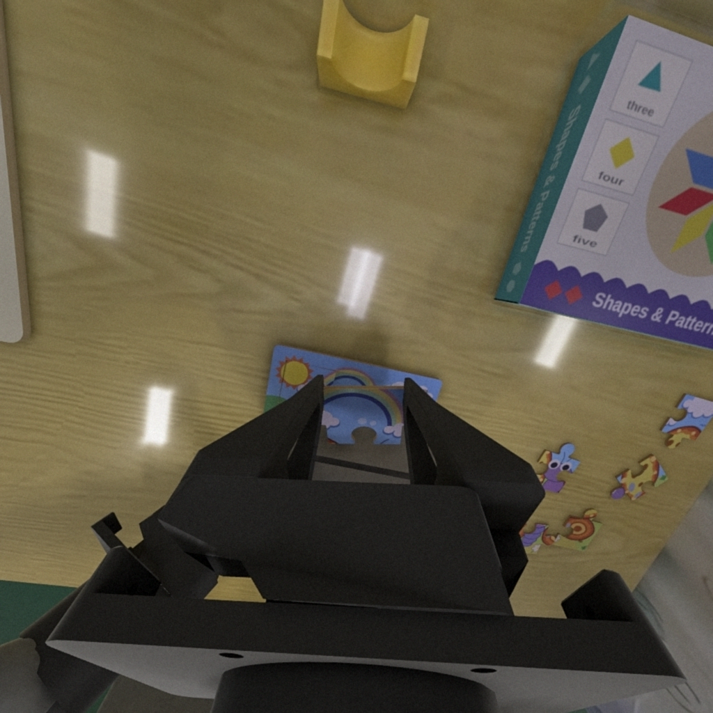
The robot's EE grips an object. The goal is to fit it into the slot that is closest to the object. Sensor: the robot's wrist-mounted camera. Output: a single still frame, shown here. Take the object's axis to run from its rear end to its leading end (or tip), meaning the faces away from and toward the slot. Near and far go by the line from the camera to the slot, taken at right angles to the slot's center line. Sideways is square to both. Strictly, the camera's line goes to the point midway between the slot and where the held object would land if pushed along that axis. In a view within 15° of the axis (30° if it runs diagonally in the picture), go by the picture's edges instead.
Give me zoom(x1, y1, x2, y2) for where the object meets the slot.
zoom(220, 360, 470, 610)
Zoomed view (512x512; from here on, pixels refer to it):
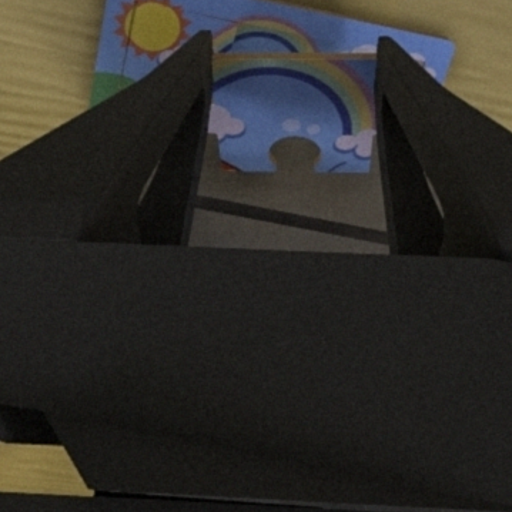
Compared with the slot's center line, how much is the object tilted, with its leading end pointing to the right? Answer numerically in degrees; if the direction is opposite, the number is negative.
+15
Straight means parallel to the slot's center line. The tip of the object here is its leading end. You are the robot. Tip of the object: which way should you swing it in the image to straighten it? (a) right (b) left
b
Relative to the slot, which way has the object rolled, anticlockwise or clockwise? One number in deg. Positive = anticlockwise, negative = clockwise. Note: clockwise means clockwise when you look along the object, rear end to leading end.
0
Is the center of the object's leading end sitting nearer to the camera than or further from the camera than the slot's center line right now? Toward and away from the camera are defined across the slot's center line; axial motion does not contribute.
Further
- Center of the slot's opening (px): (283, 218)
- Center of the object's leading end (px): (295, 169)
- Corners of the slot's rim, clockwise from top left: (159, 187), (402, 234), (404, 248), (156, 200)
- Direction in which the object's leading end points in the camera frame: [0.03, 0.84, 0.55]
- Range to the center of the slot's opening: 18.0 cm
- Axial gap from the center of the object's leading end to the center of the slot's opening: 14.0 mm
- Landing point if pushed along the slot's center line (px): (282, 198)
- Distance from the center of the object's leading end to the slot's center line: 6.8 mm
